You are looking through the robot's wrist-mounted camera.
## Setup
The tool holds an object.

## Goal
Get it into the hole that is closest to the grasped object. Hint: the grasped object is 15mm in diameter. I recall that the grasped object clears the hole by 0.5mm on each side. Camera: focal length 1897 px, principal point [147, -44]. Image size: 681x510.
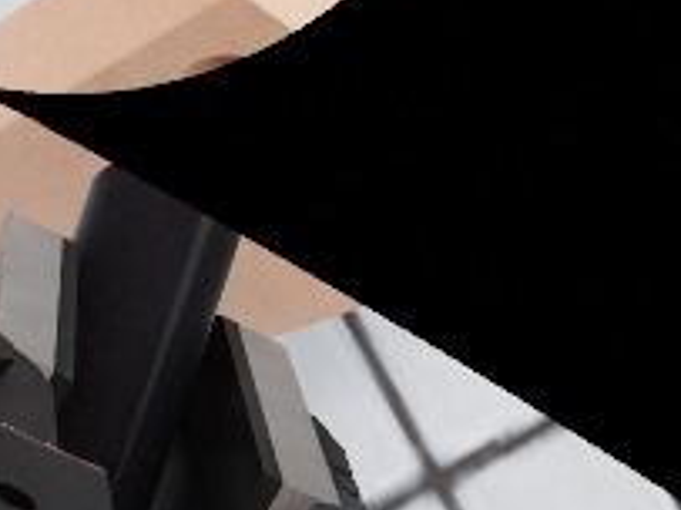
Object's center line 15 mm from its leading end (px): [120, 341]
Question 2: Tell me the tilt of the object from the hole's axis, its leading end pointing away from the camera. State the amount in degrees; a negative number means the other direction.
6
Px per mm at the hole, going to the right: 10.4
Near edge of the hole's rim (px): [273, 62]
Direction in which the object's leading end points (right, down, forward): [0.27, -0.69, 0.67]
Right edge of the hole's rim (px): [337, 134]
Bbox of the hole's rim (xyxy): [177, 55, 339, 156]
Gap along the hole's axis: 12 mm
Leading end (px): [165, 209]
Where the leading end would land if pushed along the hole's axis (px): [200, 106]
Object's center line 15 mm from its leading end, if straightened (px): [117, 348]
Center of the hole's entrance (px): [257, 107]
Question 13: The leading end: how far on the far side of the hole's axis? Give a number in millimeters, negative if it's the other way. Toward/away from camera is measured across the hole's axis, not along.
3
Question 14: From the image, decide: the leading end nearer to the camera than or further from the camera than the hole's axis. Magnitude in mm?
Further, 3 mm
